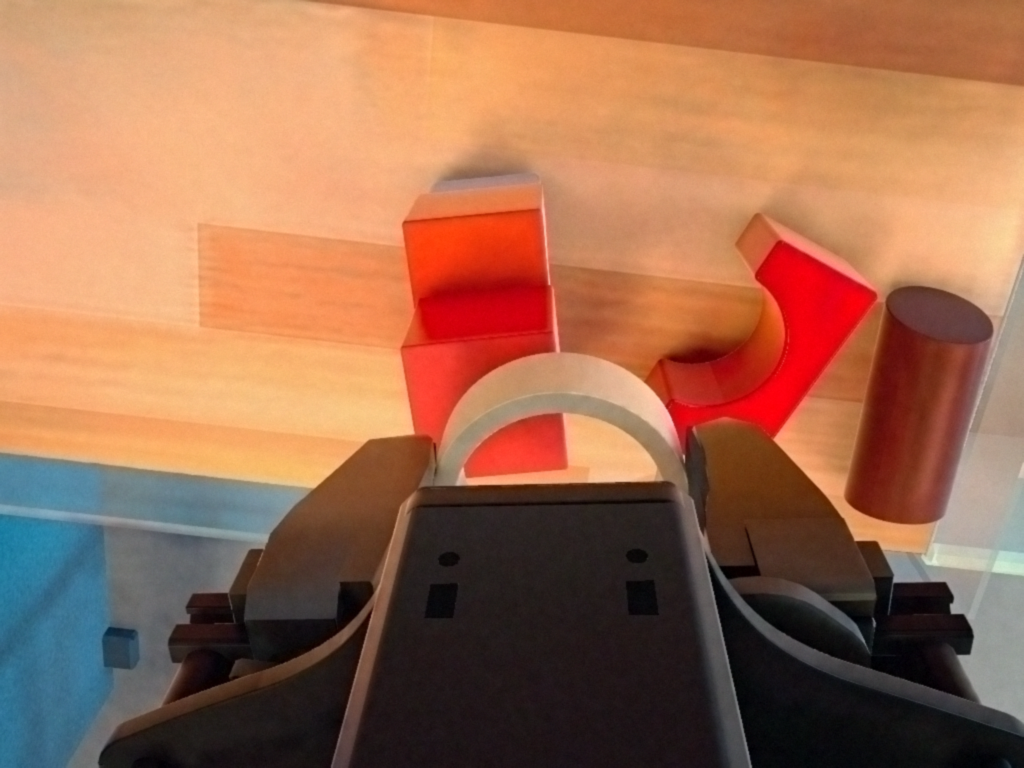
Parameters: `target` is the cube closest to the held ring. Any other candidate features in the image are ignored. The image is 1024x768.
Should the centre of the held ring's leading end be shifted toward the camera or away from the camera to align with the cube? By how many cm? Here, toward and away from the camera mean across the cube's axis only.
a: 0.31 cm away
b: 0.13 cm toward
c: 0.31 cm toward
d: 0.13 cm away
d
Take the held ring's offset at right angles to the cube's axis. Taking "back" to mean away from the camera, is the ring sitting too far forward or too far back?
too far forward
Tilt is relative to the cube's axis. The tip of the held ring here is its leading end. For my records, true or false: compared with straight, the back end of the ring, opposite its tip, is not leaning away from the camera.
False
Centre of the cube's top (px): (485, 411)
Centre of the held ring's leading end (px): (559, 460)
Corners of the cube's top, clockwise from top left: (397, 346), (554, 332), (568, 472), (421, 484)
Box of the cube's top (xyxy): [397, 332, 568, 484]
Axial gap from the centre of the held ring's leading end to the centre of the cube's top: 2.08 cm
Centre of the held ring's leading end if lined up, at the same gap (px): (478, 462)
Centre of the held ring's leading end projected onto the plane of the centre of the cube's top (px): (558, 409)
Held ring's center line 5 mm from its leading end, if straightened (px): (560, 474)
